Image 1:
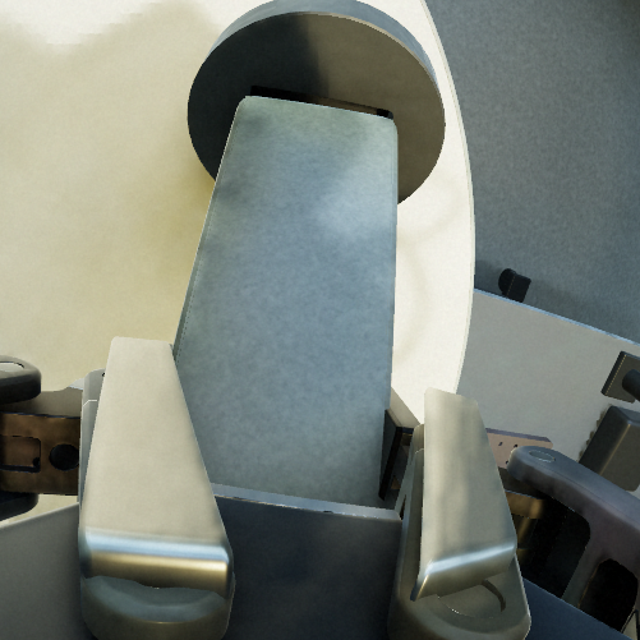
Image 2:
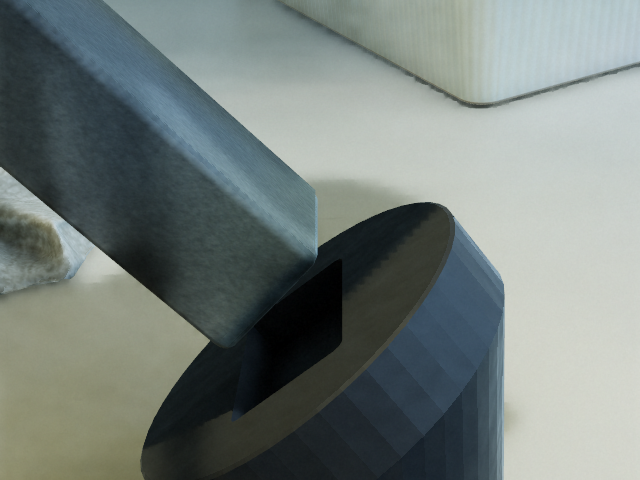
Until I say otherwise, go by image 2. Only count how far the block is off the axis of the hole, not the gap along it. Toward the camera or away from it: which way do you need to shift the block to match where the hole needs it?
Away

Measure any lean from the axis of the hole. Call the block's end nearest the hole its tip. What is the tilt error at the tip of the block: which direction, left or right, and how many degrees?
Right, 8°

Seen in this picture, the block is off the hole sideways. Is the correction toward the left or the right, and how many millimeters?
Toward the left, 7 mm

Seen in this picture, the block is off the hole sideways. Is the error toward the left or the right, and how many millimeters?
Toward the right, 7 mm

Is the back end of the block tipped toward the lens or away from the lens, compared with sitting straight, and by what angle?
Away from the lens, 3°

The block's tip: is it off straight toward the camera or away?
Toward, by 3°.

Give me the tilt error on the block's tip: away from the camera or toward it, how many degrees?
Toward the camera, 3°
